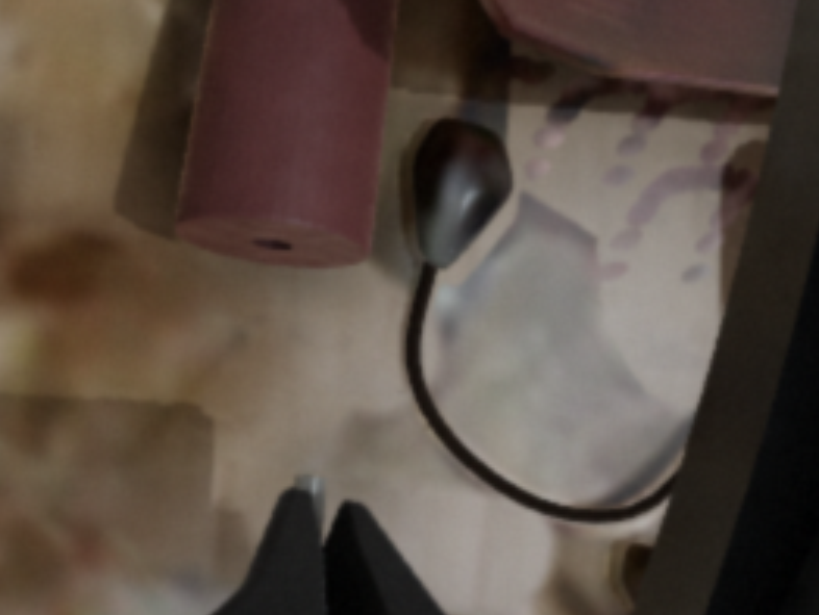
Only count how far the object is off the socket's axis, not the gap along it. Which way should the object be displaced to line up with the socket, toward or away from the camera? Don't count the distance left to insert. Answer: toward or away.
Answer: away
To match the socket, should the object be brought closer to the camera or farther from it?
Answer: Farther
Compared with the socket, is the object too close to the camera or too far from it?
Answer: Too close
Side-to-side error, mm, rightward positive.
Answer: 9.2 mm
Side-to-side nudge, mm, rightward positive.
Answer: -9.2 mm
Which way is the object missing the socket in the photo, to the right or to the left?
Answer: It's missing it to the right.
